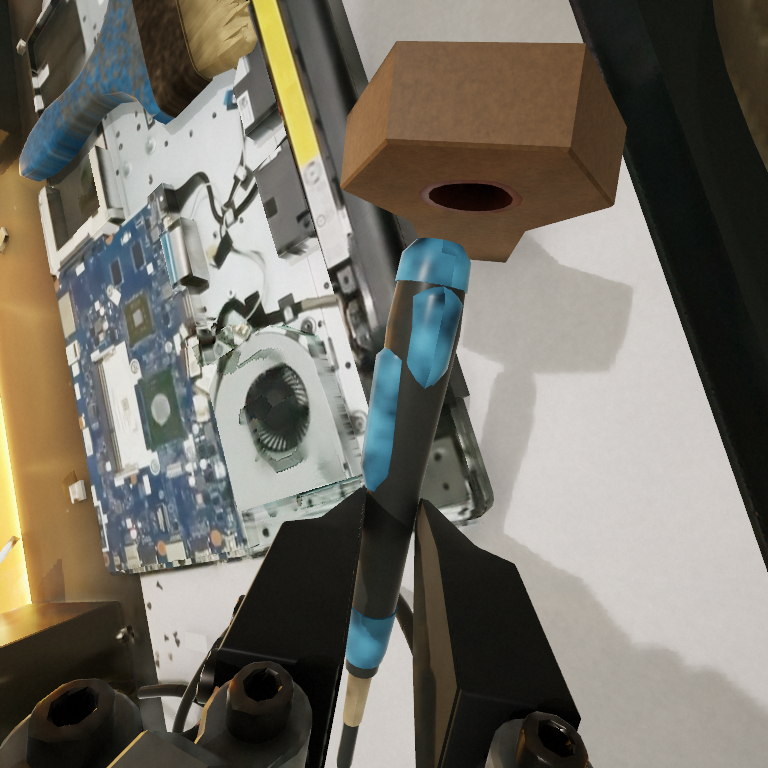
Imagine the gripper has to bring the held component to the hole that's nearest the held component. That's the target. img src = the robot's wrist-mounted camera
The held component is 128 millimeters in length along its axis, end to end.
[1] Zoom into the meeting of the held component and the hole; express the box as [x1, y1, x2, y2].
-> [190, 70, 660, 540]
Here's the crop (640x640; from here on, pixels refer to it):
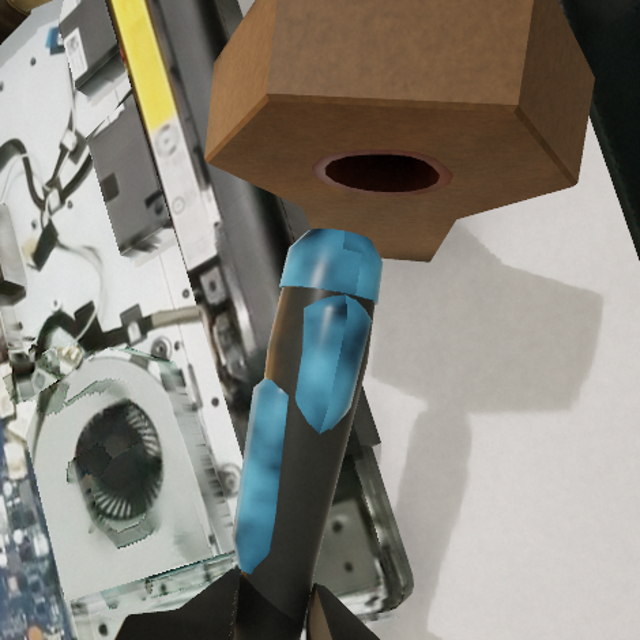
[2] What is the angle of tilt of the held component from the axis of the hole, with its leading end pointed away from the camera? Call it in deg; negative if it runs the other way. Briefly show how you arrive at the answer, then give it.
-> Leading end at (339, 237)
50 mm back along its center line: (282, 547)
If it were straight, that would be at (300, 551)
The difference has a component of 1.5 px away from the camera
At about 1.8 px/mm, that's 1.5 / 1.8 = 0.8 mm
Its back end leans asin(0.8 / 50) = 1° that way, so its leading end points toward the camera
Answer: -1
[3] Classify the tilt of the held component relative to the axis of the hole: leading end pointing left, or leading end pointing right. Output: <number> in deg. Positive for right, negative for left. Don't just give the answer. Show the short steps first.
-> Leading end at (339, 237)
50 mm back along its center line: (282, 547)
If it were straight, that would be at (300, 551)
The difference has a component of 18.9 px left
At about 6.15 px/mm, that's 18.9 / 6.15 = 3.1 mm
Its back end leans asin(3.1 / 50) = 4° that way, so its leading end points right
Answer: +4
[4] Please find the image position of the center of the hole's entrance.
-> (382, 174)
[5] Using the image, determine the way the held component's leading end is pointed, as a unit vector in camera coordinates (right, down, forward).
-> [0.17, -0.98, -0.12]
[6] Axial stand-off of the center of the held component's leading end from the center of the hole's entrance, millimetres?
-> 9.8 mm
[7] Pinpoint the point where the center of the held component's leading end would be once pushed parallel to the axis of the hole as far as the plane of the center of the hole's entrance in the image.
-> (347, 171)
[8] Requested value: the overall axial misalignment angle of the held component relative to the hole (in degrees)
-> 4 degrees
